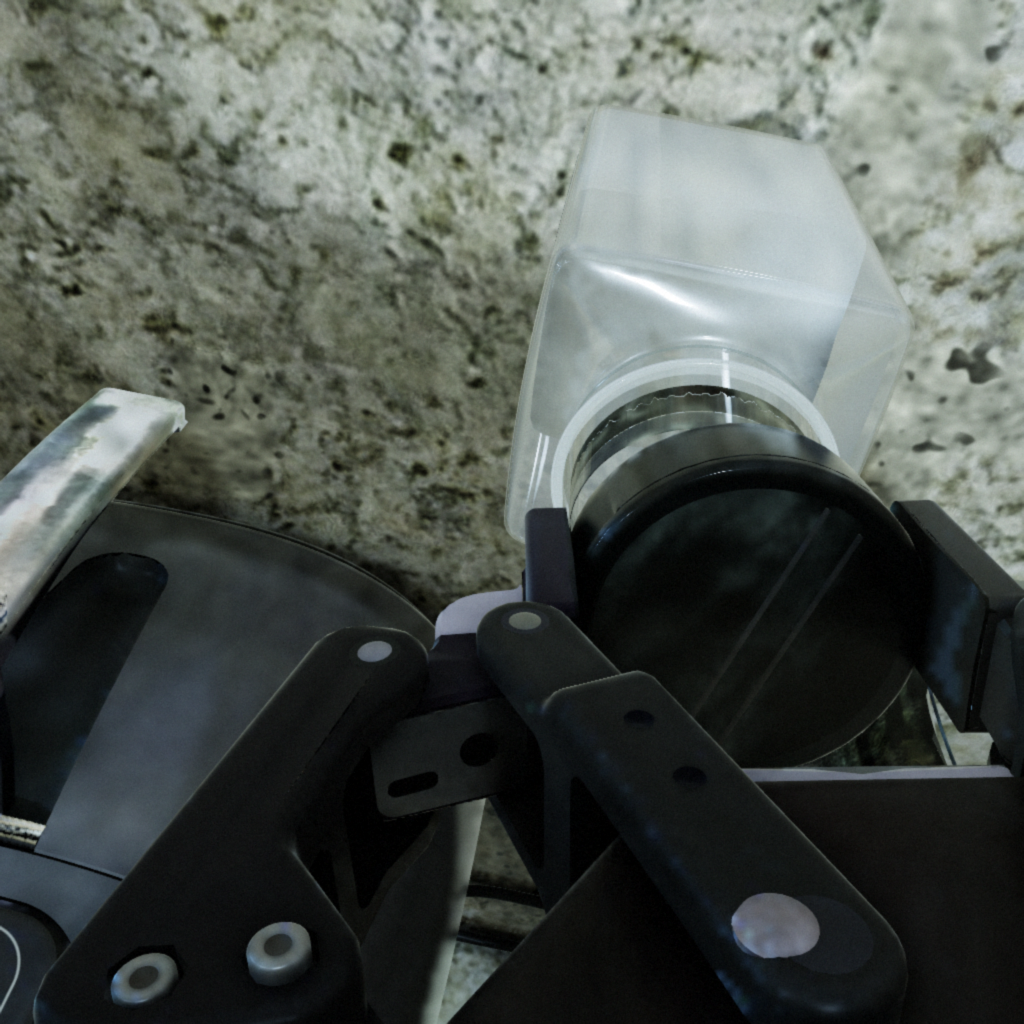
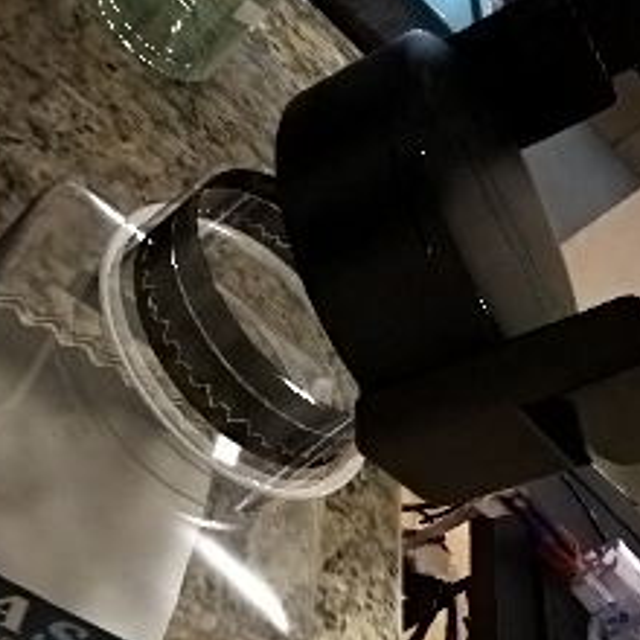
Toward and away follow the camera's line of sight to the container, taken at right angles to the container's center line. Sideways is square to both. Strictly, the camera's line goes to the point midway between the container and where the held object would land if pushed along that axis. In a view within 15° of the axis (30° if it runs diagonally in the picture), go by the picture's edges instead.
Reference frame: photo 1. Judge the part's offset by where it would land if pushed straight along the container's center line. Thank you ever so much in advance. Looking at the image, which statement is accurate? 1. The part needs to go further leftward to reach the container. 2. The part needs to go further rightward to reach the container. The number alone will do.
1
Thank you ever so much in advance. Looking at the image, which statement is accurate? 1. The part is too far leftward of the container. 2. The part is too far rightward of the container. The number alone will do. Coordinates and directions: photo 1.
2
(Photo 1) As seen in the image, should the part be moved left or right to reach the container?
Left
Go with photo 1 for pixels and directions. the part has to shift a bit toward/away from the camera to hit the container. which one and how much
away, 1.1 mm
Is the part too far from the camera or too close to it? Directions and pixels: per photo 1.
Too close to the camera, by 1.1 mm.
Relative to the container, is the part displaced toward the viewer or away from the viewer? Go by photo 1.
Toward the viewer
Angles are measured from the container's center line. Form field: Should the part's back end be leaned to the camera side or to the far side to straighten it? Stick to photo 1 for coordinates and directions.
The back end should be leaned 11° to the far side.
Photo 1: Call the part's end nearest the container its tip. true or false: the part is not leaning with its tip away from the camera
false
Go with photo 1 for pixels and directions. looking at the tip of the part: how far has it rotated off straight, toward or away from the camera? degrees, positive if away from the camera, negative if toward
+11°
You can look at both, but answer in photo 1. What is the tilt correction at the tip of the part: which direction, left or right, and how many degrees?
Right, 8°
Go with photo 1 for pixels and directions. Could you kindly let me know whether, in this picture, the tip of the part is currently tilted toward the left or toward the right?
The tip is tilted toward the left.
